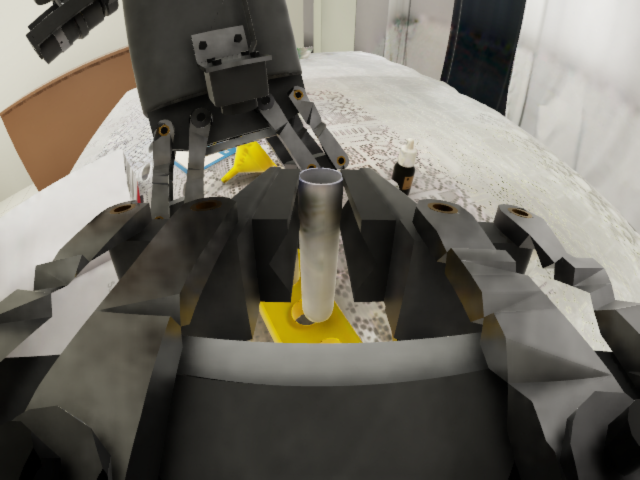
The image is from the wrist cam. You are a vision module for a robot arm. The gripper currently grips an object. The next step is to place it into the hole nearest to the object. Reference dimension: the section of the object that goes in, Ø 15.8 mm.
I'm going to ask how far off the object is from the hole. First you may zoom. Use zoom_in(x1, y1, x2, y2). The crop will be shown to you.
zoom_in(240, 200, 410, 370)
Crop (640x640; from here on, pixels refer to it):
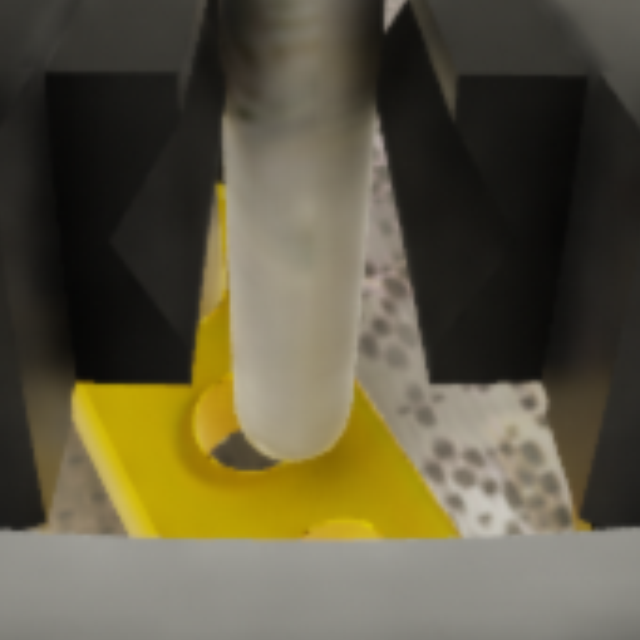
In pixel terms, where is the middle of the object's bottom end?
(292, 430)
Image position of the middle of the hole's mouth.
(251, 420)
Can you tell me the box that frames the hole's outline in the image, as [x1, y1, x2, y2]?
[196, 374, 306, 470]
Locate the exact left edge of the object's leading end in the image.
(244, 431)
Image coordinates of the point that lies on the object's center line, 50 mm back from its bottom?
(299, 132)
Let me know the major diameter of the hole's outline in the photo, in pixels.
110 px
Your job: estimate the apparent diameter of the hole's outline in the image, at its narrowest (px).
96 px
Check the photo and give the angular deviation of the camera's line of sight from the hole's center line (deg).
28°
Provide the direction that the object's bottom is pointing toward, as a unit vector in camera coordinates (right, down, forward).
[-0.02, 0.82, 0.58]
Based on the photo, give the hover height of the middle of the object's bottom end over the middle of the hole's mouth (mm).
4.9 mm
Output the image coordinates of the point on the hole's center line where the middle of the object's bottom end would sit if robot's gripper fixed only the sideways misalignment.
(249, 405)
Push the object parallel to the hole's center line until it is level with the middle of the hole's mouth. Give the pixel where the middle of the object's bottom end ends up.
(292, 445)
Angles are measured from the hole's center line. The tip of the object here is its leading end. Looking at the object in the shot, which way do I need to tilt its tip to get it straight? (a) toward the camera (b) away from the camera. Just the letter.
b
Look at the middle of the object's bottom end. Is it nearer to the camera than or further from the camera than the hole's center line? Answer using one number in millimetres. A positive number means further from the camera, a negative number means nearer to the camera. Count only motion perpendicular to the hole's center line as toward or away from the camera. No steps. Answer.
-4.3
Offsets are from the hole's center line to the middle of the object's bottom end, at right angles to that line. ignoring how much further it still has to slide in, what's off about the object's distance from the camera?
it's too close
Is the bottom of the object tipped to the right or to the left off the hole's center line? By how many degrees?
left, 1°
